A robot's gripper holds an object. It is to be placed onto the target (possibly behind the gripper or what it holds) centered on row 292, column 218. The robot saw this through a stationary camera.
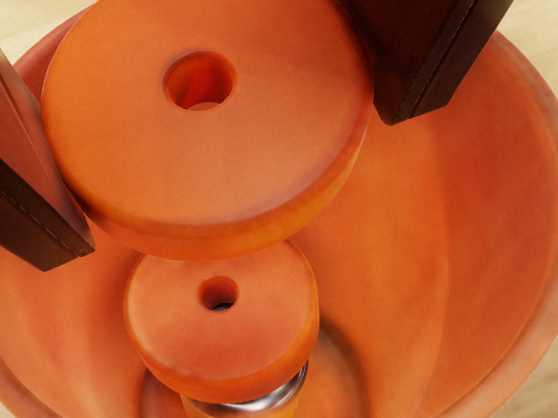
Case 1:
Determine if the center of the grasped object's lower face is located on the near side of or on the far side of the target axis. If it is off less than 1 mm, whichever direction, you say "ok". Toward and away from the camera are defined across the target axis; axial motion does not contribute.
ok

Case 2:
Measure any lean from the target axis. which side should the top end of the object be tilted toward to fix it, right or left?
right

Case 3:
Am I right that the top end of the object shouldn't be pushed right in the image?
No

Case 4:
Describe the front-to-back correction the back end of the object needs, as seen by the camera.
Leaning away from the camera

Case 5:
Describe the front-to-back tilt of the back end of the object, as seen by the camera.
Leaning toward the camera

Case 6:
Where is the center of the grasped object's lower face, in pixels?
[206, 128]

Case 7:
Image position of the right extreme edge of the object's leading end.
[359, 102]

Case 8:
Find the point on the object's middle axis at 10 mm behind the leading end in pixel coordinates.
[194, 75]

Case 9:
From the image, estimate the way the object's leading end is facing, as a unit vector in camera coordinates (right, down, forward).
[0.17, 0.34, 0.92]

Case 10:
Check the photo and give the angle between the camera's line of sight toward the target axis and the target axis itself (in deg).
28 deg

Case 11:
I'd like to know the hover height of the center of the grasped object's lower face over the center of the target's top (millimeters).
44.2 mm

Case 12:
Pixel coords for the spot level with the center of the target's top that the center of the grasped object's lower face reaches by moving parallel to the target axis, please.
[223, 294]
